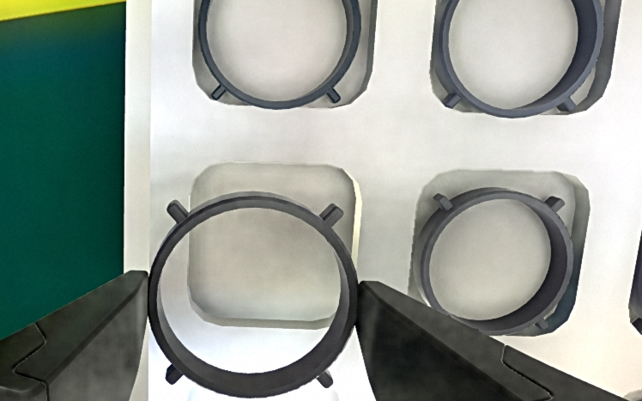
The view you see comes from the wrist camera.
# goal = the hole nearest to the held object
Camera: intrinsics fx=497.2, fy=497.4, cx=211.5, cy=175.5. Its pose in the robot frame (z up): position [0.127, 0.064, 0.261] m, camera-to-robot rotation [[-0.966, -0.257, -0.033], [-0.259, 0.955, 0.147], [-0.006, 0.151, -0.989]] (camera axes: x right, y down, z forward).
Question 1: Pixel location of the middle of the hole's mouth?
(272, 247)

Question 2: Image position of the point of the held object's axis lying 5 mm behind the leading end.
(252, 297)

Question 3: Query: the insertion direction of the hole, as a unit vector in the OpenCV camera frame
[0.01, -0.15, 0.99]

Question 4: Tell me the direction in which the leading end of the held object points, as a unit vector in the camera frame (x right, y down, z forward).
[0.00, -0.14, 0.99]

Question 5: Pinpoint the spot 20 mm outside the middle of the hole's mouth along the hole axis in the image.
(281, 269)

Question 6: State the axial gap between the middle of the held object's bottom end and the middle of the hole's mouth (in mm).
37.5 mm

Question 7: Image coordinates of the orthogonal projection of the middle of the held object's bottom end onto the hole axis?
(291, 294)

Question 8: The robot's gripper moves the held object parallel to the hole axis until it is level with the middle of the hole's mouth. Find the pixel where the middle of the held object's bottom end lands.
(241, 243)

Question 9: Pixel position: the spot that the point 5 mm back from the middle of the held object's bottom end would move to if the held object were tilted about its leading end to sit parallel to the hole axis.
(252, 297)

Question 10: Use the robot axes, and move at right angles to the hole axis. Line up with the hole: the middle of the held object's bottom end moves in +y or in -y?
-y

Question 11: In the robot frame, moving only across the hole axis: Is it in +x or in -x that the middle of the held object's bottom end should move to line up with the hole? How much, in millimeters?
-x, 9.5 mm

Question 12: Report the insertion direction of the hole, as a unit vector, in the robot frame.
[0.00, 0.00, -1.00]

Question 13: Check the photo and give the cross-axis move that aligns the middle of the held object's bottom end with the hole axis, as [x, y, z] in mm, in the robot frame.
[-9.5, -1.2, 0.0]

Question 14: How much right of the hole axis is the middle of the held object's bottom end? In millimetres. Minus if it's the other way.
-8.7

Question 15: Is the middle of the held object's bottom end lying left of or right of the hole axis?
Left

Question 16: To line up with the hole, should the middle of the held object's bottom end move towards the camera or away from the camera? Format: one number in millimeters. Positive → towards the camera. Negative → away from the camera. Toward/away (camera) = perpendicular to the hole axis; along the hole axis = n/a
-3.9

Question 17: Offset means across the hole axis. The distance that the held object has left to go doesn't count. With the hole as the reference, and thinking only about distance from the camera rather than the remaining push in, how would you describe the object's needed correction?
Further from the camera

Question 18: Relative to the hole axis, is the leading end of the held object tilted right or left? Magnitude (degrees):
0 degrees
